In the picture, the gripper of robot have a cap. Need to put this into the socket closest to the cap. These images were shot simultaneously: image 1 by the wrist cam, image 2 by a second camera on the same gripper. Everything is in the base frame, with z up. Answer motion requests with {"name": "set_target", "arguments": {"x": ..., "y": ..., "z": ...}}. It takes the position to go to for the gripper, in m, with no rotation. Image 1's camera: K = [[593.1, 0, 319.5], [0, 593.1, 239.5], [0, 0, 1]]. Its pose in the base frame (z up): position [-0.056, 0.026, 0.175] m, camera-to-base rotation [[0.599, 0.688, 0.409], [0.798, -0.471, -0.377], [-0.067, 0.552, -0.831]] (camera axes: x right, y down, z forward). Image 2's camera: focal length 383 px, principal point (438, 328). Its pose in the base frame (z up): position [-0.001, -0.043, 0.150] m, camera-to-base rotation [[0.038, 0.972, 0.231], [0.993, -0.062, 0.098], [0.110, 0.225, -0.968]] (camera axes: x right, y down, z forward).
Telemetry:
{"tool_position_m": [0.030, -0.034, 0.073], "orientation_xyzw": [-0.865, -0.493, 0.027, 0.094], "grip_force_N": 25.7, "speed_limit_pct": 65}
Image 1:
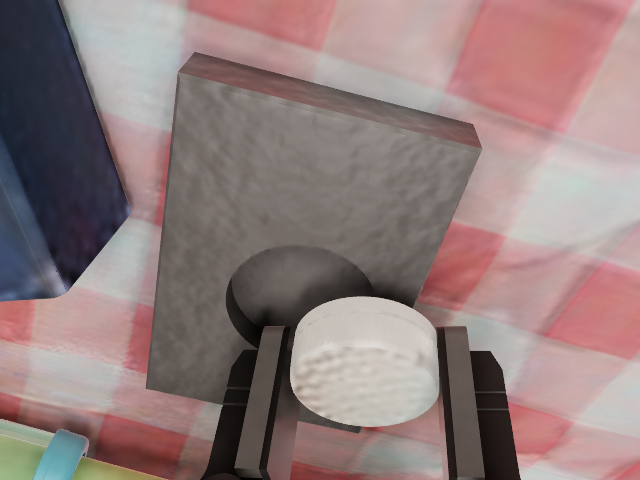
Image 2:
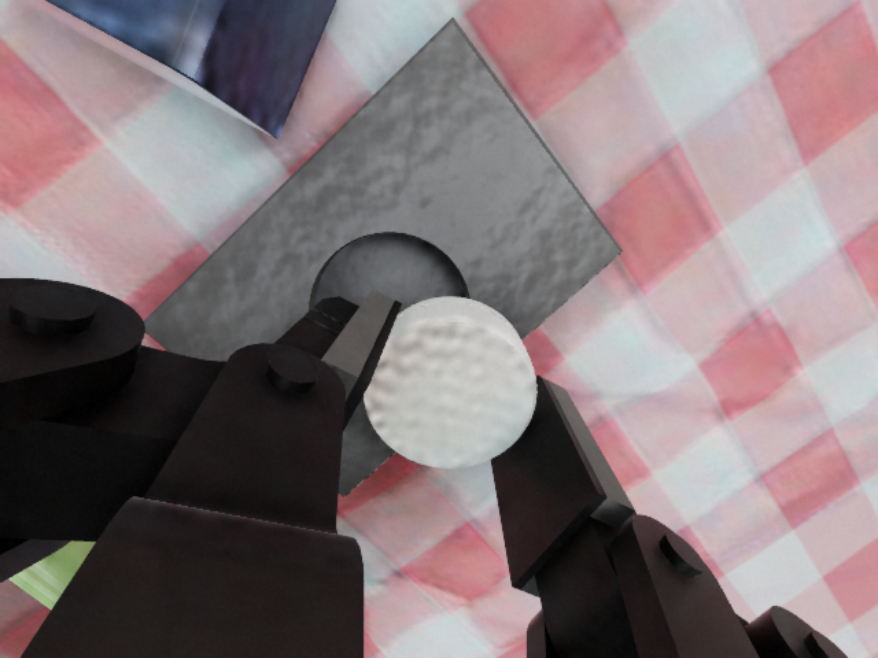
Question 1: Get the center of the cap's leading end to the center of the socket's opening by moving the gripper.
{"name": "set_target", "arguments": {"x": 0.018, "y": -0.047, "z": 0.063}}
